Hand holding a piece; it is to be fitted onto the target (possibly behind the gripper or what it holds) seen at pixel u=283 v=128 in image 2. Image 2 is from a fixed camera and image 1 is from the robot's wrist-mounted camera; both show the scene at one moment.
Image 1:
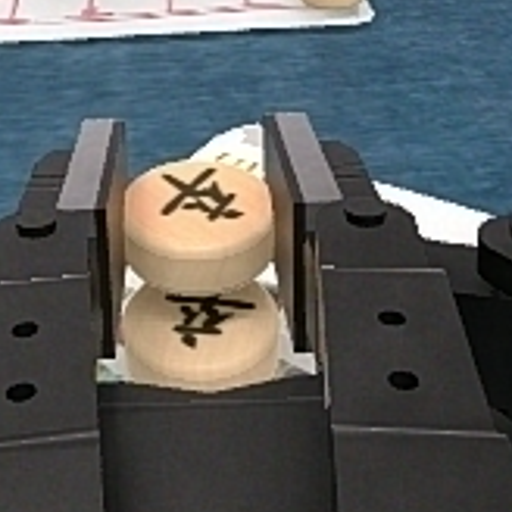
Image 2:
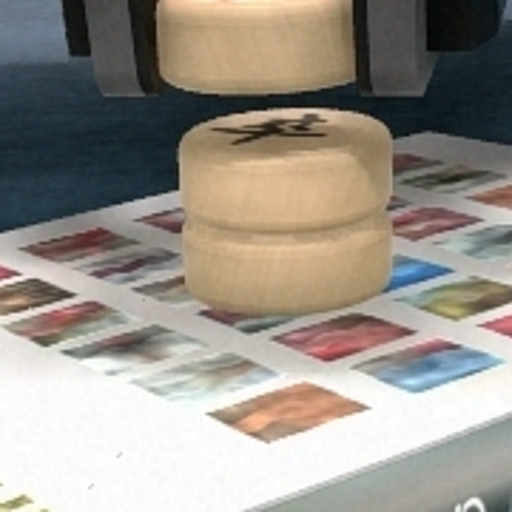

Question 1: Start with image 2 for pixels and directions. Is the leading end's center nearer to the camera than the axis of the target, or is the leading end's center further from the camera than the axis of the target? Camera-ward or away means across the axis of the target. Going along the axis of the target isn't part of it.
nearer
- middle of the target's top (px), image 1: (200, 310)
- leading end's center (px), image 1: (199, 248)
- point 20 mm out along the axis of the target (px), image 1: (197, 208)
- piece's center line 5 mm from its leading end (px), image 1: (198, 223)
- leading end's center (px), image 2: (269, 74)
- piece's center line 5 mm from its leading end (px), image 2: (267, 30)
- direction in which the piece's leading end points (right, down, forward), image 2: [0.07, 0.92, 0.38]
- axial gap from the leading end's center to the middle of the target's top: 8 mm
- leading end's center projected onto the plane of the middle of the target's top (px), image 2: (271, 140)
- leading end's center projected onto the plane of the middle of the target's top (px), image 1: (200, 285)
